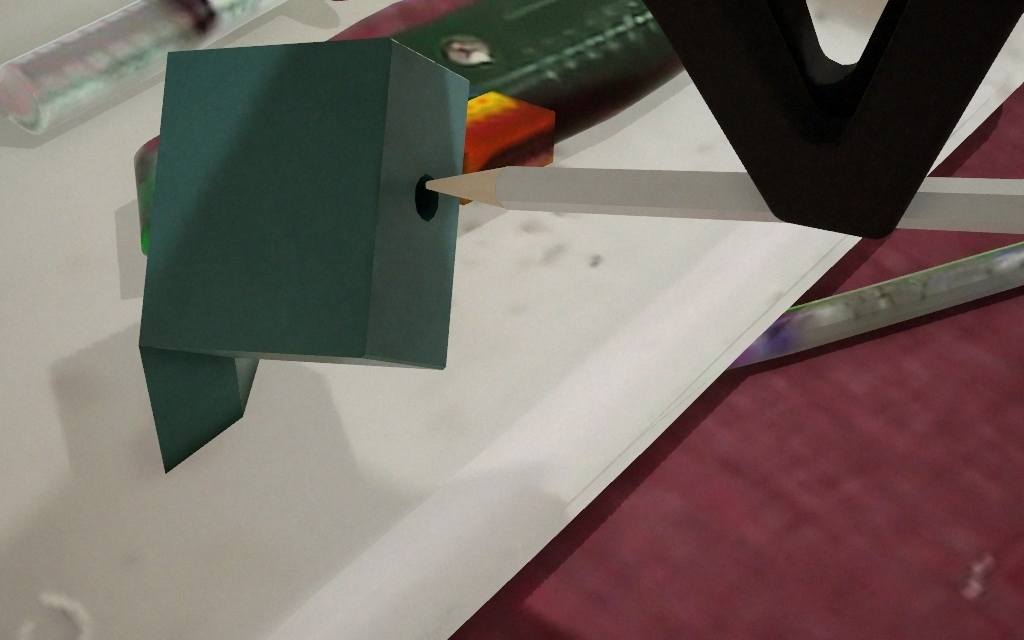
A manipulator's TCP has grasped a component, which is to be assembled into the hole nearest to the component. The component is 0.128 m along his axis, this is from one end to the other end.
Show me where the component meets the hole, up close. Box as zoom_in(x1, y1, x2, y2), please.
zoom_in(370, 80, 600, 310)
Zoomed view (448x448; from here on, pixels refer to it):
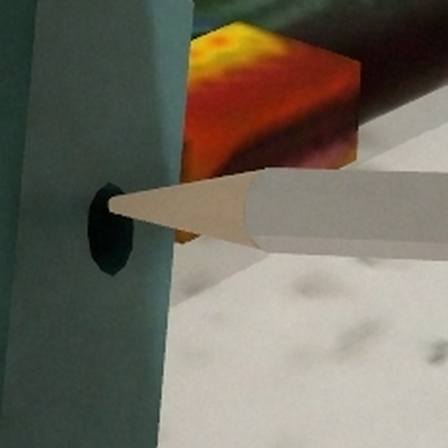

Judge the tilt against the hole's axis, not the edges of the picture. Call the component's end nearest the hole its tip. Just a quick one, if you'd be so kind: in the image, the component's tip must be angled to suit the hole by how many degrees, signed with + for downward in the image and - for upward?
+2°

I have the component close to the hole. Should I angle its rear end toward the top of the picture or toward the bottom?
Top

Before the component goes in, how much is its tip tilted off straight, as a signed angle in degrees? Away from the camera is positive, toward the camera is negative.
+7°

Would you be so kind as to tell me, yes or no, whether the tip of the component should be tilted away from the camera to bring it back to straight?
No

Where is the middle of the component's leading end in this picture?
(113, 204)

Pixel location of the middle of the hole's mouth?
(111, 229)

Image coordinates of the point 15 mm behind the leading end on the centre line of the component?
(277, 210)

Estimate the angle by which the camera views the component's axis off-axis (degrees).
53

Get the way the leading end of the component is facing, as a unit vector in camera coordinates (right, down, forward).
[-0.83, -0.08, 0.55]

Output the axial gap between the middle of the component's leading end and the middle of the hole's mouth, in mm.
0.2

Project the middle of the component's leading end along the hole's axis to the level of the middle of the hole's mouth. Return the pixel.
(111, 204)
